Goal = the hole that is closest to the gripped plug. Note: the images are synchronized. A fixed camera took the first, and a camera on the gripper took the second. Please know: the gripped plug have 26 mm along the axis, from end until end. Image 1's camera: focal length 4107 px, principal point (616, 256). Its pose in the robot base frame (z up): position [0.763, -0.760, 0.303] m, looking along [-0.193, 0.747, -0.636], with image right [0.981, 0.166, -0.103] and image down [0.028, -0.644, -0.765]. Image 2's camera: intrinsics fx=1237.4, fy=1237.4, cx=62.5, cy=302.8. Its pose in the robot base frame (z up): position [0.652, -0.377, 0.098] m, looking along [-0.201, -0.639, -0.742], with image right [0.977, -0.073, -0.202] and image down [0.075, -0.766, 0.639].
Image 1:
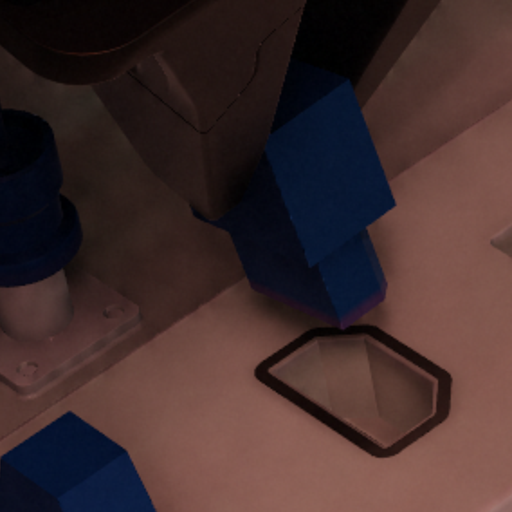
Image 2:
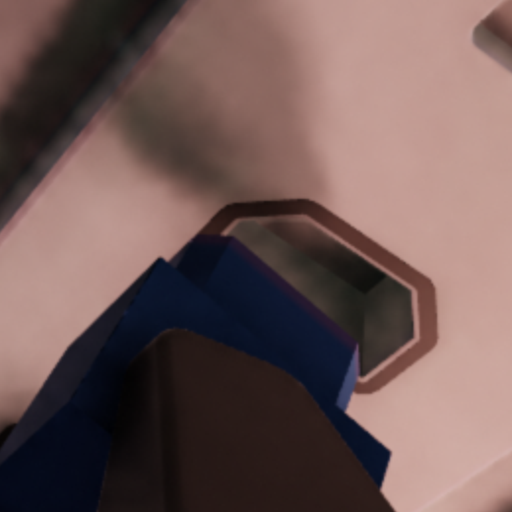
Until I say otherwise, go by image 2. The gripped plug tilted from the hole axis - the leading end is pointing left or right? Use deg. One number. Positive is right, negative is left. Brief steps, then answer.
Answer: Leading end at (262, 317)
10 mm back along its center line: (225, 395)
If it were straight, that would be at (251, 407)
The difference has a component of 27.2 px left
At about 14.16 px/mm, that's 27.2 / 14.16 = 1.9 mm
Its rear end leans asin(1.9 / 10) = 11° that way, so its leading end points right
Answer: +11
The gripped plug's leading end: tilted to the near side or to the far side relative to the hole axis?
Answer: far side
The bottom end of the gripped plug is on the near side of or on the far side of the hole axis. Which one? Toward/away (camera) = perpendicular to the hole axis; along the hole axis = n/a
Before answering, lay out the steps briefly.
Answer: Image 2: leading end at (262, 317), hole at (317, 291)
Image 1: leading end at (324, 288), hole at (363, 382)
Let g be the gap along the axis, d the offset away from image 2's camera, and s the offset to the right in image 2
s ≈ -4.1 mm
In image 2 it looks 2.3 mm out along the axis: 0.63 g + 0.77 d + 0.02 s = 2.3
In image 1 it looks 10.6 mm out along the axis: 0.76 g - 0.61 d - 0.24 s = 10.6
Solving: g = 9.1 mm, d = -4.4 mm
Answer: near side
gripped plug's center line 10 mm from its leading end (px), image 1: (295, 213)
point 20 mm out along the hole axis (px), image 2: (303, 466)
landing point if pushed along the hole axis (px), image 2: (272, 245)
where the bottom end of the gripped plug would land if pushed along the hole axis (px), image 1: (337, 353)
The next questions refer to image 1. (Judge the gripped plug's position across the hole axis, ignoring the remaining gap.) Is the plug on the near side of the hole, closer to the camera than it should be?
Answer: No
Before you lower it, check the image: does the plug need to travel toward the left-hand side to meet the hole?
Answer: No
